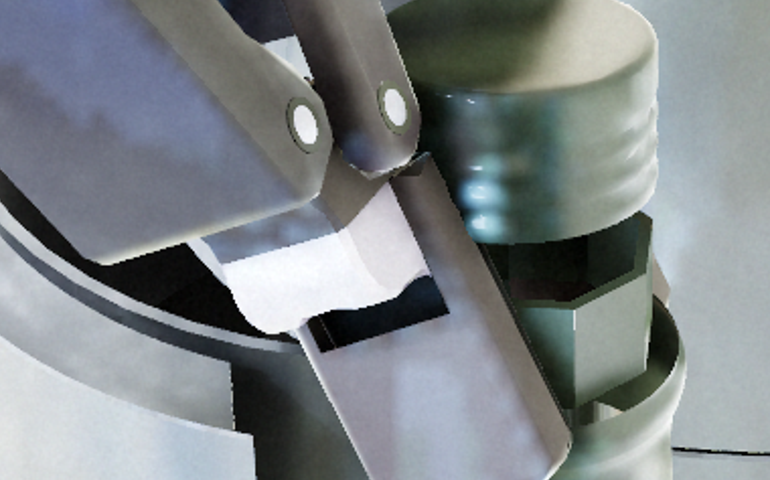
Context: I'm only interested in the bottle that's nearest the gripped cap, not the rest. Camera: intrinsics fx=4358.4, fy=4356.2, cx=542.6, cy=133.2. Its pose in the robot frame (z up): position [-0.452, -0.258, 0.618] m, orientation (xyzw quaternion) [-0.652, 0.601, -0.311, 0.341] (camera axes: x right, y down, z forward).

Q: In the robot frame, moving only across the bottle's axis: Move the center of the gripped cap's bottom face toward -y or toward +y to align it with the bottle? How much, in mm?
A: -y, 3 mm

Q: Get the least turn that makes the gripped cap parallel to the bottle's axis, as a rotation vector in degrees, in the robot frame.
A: [1, -10, 0]

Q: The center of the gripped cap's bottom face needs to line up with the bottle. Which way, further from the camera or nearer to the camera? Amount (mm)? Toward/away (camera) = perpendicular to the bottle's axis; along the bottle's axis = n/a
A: Nearer, 4 mm

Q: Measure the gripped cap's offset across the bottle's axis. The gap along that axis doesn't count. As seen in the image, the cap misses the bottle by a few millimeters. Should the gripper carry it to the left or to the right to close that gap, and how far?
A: To the right, 3 mm

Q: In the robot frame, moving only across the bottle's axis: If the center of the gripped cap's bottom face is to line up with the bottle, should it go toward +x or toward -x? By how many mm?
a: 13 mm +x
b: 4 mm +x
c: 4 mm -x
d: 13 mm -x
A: c

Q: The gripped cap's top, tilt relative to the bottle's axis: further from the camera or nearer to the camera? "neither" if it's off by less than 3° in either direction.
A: Further

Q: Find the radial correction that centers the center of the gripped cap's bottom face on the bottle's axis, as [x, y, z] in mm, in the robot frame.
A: [-3.6, -3.0, 0.0]
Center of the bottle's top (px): (538,240)
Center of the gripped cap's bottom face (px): (513,181)
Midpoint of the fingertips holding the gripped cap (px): (540,414)
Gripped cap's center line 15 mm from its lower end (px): (511,54)
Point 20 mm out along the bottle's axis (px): (538,87)
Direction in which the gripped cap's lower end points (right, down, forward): [0.01, 0.91, 0.42]
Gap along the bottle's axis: 5 mm
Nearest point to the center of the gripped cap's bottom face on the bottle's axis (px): (538,202)
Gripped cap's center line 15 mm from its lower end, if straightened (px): (512,66)
